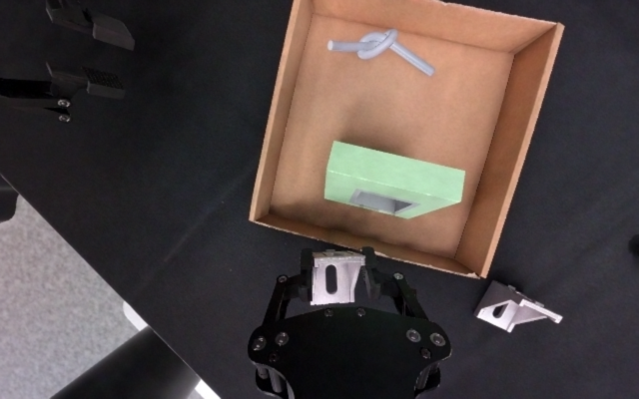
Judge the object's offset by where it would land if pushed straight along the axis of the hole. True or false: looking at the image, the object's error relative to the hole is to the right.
False
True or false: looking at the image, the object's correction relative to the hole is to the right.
True
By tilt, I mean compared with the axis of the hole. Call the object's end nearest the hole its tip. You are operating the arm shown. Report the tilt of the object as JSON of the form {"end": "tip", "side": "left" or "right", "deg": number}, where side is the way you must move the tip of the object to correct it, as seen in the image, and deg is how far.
{"end": "tip", "side": "right", "deg": 15.0}
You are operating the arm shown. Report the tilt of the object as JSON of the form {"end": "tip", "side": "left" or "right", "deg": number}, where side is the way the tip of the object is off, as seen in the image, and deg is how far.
{"end": "tip", "side": "left", "deg": 15.0}
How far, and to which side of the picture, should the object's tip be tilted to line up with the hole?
15.0° to the right
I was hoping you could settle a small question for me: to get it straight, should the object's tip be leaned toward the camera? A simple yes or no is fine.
No
